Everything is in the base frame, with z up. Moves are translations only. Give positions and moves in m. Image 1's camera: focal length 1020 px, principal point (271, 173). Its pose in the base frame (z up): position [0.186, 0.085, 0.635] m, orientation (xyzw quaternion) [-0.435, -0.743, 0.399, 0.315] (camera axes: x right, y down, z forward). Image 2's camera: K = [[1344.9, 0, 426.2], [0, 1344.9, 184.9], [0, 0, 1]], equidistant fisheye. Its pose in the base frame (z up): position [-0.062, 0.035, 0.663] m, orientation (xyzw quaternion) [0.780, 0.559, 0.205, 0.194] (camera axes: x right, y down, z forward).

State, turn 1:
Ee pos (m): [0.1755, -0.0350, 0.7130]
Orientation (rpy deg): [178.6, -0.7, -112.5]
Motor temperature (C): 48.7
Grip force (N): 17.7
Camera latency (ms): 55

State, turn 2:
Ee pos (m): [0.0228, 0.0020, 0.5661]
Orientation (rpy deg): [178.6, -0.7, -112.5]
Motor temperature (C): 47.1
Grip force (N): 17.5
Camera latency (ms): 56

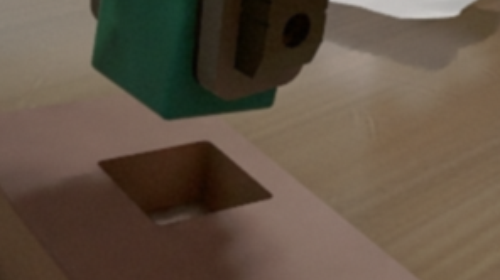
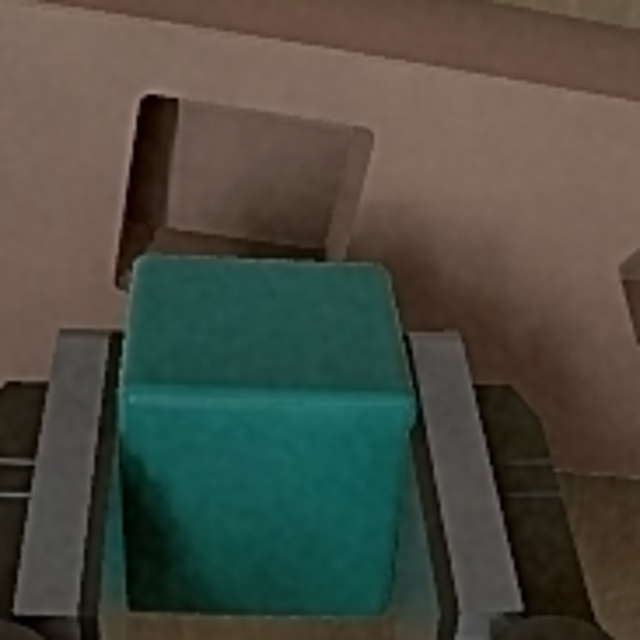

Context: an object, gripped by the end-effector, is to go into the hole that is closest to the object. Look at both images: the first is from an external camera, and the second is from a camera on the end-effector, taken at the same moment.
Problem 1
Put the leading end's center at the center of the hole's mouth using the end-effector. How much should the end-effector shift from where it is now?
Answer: [-0.0049, -0.0001, -0.0227]
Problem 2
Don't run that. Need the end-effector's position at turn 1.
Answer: [0.1755, -0.0350, 0.7130]
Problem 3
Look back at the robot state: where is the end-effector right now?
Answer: [0.0228, 0.0020, 0.5661]
